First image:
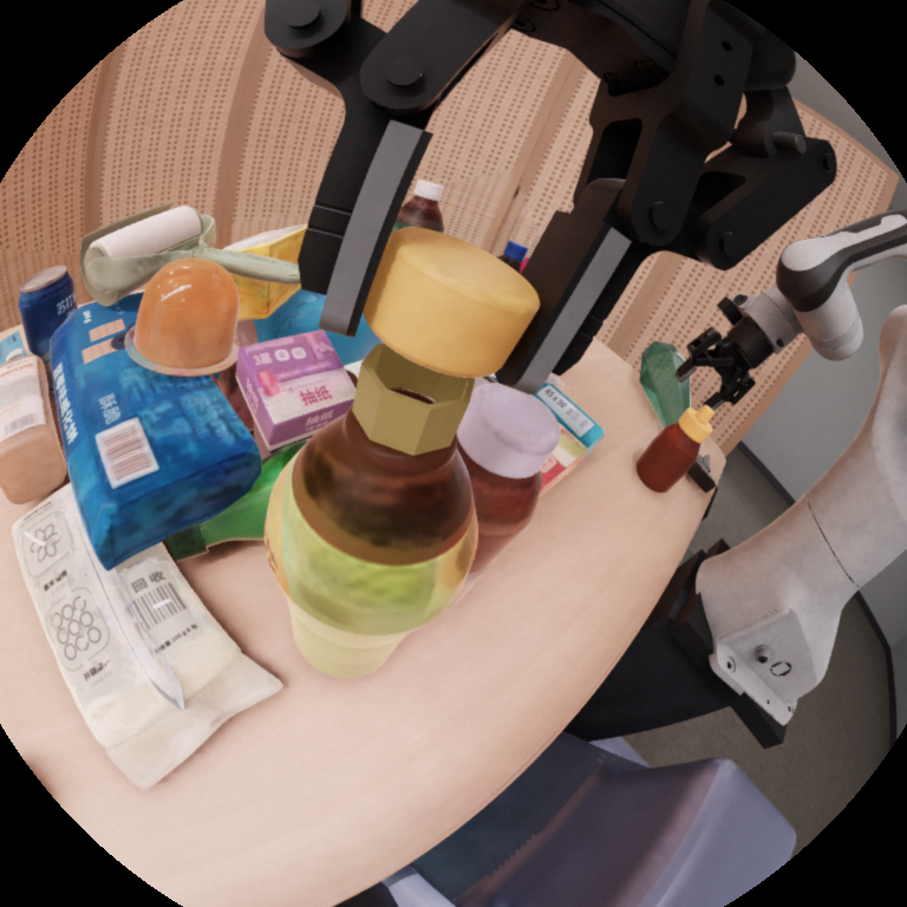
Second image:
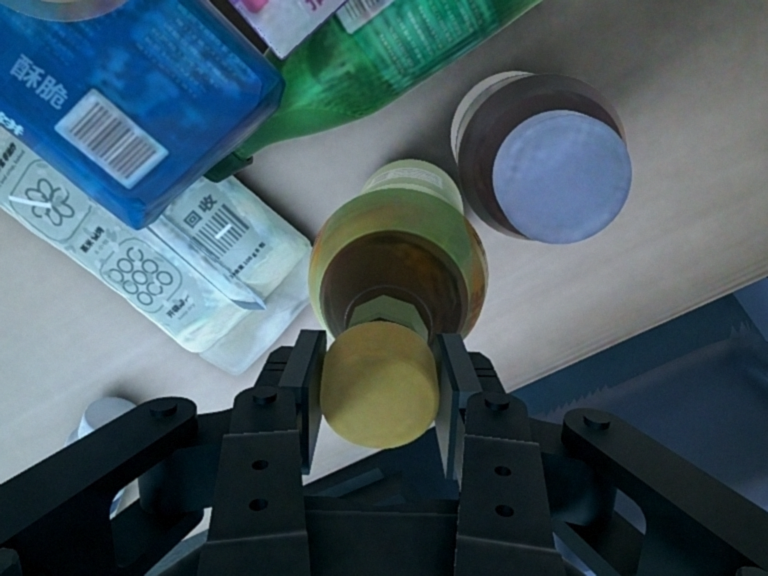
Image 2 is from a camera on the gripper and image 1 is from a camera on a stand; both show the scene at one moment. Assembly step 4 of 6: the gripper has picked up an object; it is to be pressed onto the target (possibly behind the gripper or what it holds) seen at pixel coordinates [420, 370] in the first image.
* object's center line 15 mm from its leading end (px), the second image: (379, 401)
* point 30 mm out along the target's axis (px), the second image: (370, 410)
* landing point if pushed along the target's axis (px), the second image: (382, 351)
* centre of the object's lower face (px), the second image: (379, 368)
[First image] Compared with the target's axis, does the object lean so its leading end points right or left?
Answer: left
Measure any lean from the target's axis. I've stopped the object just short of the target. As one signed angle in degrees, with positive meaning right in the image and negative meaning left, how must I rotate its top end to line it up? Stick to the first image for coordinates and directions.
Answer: -6.8°
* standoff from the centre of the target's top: 10 mm
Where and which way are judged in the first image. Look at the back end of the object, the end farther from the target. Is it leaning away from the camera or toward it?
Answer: Toward it
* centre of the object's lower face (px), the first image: (434, 329)
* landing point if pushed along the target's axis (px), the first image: (420, 370)
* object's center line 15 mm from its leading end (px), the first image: (467, 266)
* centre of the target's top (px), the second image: (382, 352)
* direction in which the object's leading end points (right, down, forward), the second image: [-0.01, -0.43, 0.90]
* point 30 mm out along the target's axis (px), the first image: (467, 238)
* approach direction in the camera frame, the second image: [0.10, -0.37, 0.92]
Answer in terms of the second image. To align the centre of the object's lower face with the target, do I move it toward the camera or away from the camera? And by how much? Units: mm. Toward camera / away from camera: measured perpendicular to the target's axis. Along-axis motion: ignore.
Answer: 0 mm
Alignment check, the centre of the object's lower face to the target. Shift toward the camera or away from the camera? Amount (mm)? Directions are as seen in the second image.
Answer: 0 mm
